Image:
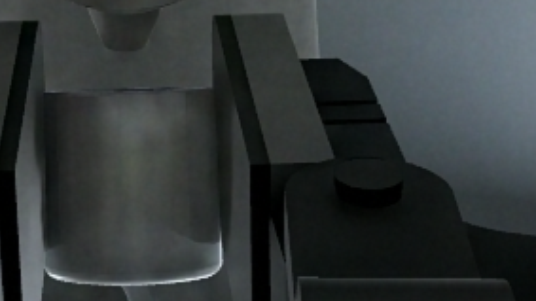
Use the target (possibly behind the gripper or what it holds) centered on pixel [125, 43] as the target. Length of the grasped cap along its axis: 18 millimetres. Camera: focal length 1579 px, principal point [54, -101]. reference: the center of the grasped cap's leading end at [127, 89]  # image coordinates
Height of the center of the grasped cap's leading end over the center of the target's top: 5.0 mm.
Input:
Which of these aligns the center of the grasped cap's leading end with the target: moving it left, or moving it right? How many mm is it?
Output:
0 mm

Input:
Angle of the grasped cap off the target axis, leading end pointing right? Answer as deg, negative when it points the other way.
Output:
-1

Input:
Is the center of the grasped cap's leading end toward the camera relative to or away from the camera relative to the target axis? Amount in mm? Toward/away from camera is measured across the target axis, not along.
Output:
0 mm

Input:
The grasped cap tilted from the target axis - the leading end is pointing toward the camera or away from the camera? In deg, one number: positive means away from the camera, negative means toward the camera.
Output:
22

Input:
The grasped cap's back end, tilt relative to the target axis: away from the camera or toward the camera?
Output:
toward

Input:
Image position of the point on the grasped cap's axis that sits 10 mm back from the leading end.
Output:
[130, 189]

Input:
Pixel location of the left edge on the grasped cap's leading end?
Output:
[39, 92]

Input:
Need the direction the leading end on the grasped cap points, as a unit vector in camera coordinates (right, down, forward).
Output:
[-0.03, -0.99, 0.10]

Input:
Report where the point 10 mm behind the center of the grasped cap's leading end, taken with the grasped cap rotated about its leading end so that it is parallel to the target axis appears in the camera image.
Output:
[128, 179]

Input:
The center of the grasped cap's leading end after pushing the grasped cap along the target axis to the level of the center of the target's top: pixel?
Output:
[126, 43]

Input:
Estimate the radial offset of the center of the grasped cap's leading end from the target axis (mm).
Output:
0 mm

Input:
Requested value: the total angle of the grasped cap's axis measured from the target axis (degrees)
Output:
22°
